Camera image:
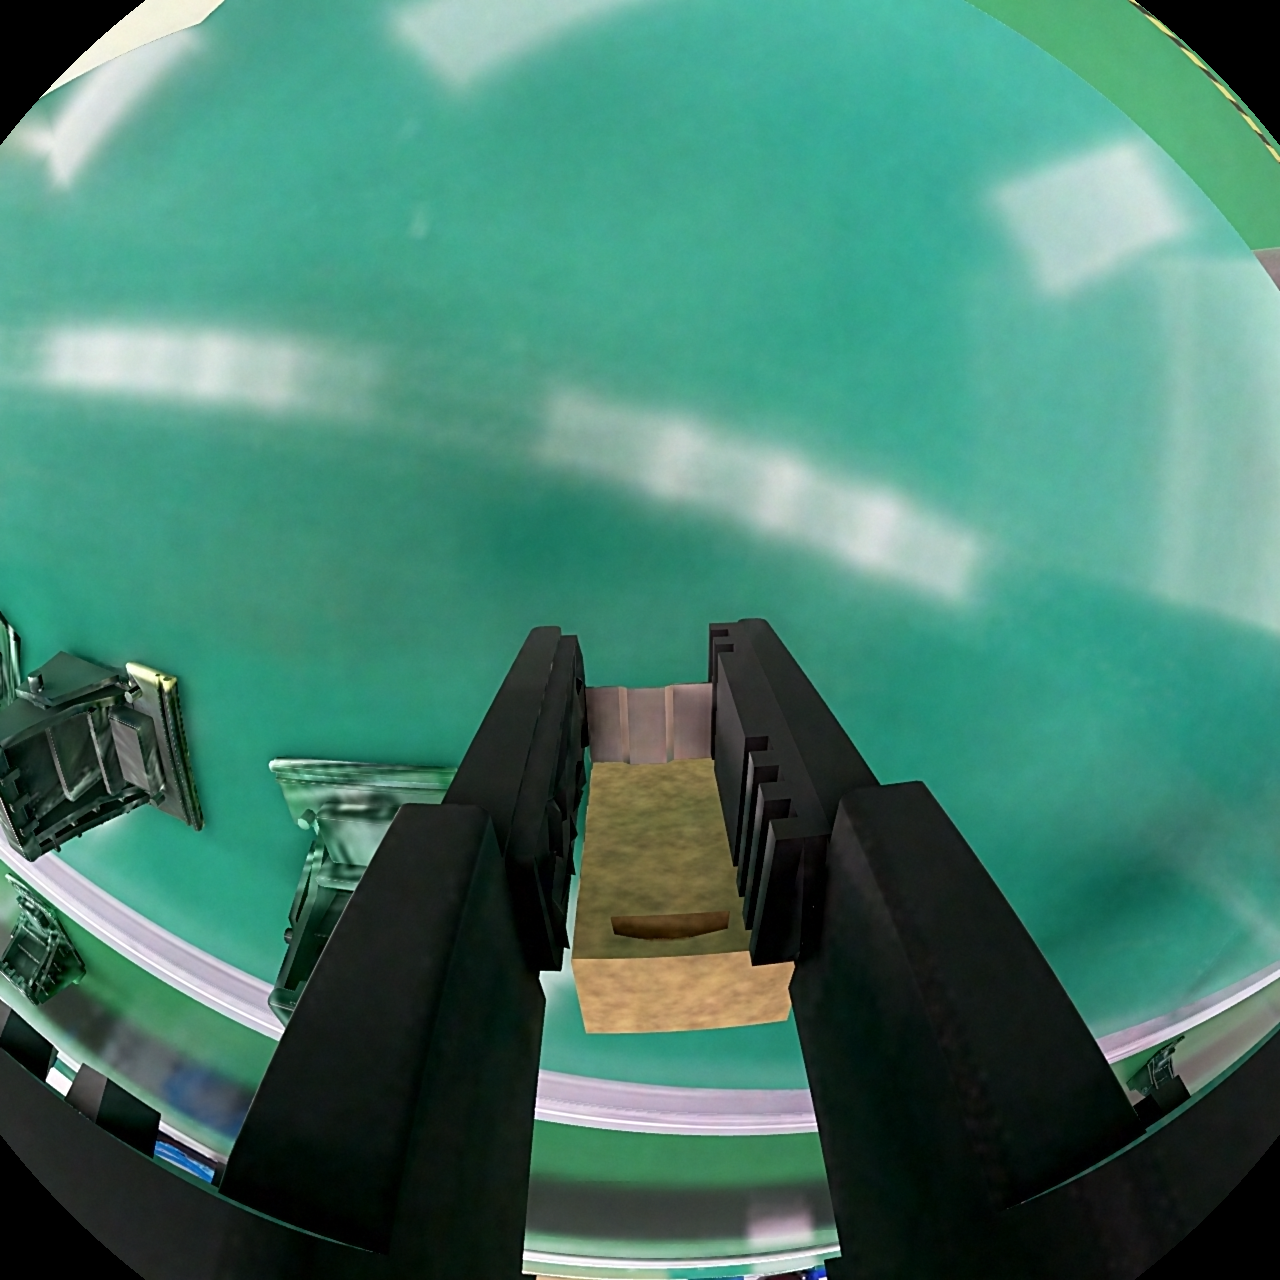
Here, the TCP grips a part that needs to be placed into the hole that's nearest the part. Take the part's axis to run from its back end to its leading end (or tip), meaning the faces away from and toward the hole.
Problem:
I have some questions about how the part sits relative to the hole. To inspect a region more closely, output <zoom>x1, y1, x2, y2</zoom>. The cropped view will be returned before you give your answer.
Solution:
<zoom>330, 540, 790, 1000</zoom>
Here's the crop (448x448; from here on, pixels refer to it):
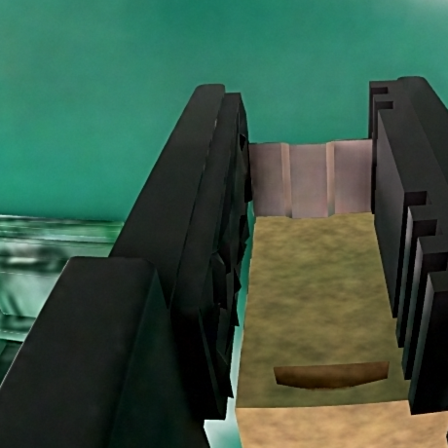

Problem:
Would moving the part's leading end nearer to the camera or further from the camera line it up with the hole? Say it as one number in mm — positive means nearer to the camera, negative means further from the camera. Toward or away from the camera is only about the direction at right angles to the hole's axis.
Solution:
-0.2

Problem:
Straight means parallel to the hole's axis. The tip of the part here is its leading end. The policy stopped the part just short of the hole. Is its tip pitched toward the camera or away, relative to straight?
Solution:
Its tip is pitched toward the camera.

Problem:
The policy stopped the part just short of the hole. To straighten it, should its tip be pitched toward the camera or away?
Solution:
Its tip should be pitched away from the camera.

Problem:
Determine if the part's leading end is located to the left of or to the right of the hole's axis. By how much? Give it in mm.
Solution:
left, 1.9 mm

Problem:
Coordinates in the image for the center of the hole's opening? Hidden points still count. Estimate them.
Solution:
(332,376)

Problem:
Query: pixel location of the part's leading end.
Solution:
(315,212)

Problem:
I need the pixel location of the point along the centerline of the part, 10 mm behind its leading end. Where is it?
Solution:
(313,141)

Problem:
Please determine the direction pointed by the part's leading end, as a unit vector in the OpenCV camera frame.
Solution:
[0.04, 0.97, 0.25]

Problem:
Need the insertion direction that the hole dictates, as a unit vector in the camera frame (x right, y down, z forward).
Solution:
[0.04, 0.94, 0.34]

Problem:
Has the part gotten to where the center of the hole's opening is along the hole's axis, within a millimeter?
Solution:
no

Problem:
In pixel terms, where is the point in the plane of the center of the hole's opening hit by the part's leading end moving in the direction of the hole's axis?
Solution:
(320,377)
